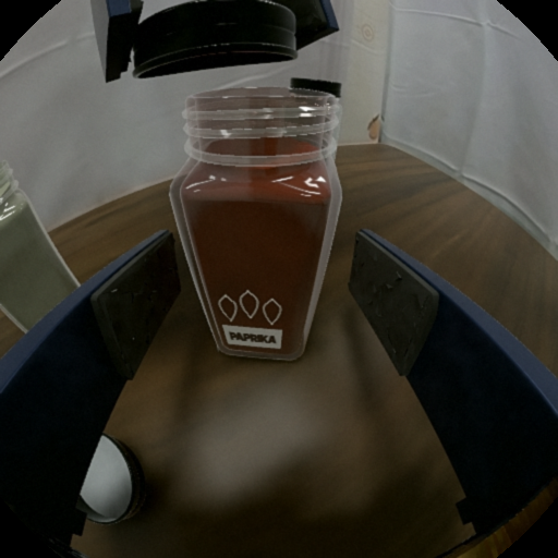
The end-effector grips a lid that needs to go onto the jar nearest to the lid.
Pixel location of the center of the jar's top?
(261, 90)

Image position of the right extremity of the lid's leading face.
(296, 59)

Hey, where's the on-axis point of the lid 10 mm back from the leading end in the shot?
(213, 29)

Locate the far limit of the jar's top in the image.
(255, 86)

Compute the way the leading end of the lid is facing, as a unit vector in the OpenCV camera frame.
[0.00, 0.69, 0.72]

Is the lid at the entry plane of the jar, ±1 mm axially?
no

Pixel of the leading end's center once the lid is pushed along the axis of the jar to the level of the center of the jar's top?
(216, 90)

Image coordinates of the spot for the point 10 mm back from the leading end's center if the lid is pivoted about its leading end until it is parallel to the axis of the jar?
(214, 28)

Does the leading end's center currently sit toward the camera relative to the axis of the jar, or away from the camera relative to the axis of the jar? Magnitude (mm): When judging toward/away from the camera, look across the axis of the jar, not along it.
Can't tell exactly from this view: probably between 0.0 mm and 10.0 mm away. A closer look or another angle would help.

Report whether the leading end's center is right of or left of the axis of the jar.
left

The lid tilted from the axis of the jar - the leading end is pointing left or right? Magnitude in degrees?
right, 2°

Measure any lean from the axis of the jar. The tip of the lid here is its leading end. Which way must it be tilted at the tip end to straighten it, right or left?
left

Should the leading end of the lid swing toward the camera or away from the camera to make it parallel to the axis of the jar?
away

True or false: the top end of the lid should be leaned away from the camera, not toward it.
False

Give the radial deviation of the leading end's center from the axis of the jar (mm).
13.1 mm
